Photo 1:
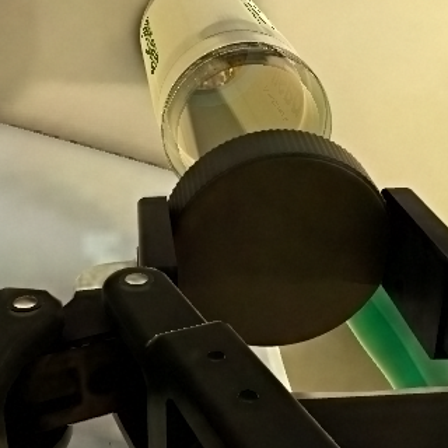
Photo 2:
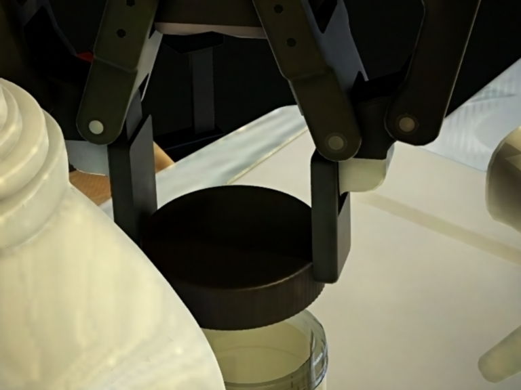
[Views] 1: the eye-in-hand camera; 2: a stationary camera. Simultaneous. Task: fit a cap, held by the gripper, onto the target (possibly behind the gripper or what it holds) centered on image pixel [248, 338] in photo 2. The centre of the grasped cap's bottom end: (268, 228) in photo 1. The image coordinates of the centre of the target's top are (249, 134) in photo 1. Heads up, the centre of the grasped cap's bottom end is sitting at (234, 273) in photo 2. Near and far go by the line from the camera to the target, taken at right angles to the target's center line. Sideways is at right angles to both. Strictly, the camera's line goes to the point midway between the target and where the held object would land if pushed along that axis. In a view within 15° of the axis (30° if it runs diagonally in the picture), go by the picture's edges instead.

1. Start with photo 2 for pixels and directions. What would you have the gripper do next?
Move the cap 3 mm right and 11 mm away from the camera. Then guide it straight on.
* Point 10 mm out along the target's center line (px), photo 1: (256, 150)
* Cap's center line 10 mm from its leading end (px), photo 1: (277, 251)
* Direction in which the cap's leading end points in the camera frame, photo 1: [-0.05, -0.47, 0.88]
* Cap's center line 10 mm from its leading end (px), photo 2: (232, 243)
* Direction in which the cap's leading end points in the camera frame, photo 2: [0.03, 0.83, 0.55]
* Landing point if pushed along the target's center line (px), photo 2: (237, 361)
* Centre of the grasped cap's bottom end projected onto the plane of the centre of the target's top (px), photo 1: (244, 172)
